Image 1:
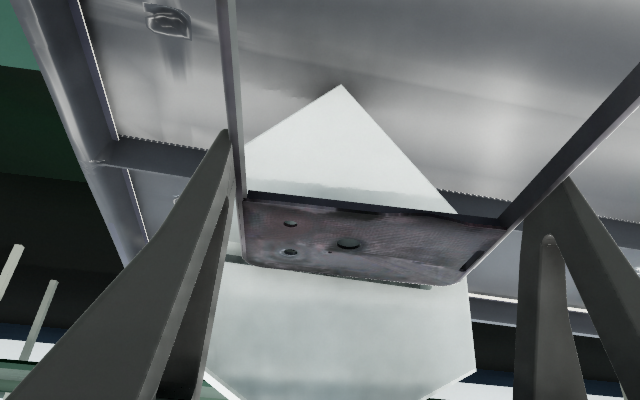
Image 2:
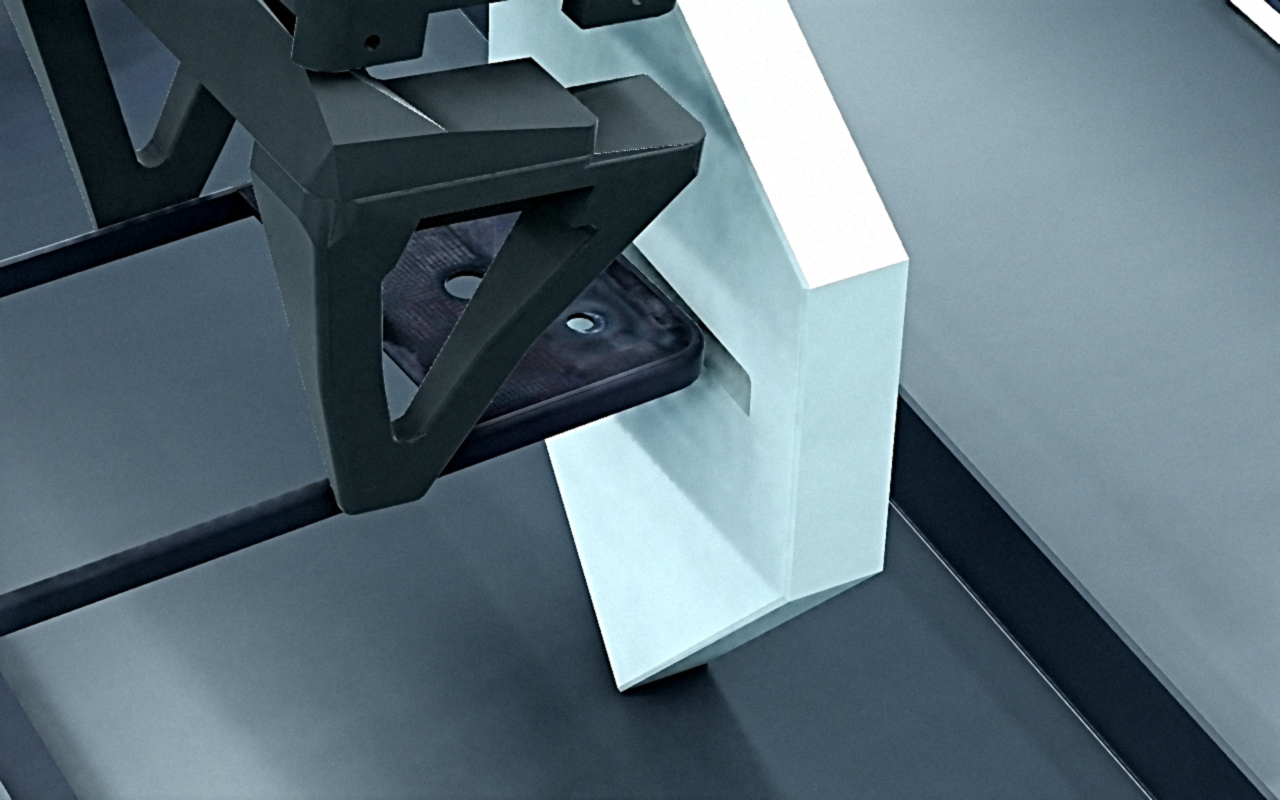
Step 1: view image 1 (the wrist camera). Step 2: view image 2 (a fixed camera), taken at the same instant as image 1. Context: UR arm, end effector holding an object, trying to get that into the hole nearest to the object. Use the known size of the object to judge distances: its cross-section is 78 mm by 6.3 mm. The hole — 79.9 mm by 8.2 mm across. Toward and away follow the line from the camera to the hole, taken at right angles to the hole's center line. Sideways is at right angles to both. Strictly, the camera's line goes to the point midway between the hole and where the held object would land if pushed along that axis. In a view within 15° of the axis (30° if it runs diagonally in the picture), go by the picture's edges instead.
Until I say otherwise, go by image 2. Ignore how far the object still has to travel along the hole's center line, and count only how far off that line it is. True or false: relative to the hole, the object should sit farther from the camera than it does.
False
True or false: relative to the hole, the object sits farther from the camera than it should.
True
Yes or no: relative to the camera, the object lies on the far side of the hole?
Yes
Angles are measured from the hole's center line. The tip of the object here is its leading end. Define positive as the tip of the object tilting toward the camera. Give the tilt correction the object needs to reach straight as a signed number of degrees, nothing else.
4
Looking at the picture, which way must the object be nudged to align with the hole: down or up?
Down
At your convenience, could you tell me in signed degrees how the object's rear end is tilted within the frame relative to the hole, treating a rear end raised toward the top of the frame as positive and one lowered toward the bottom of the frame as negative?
-2°
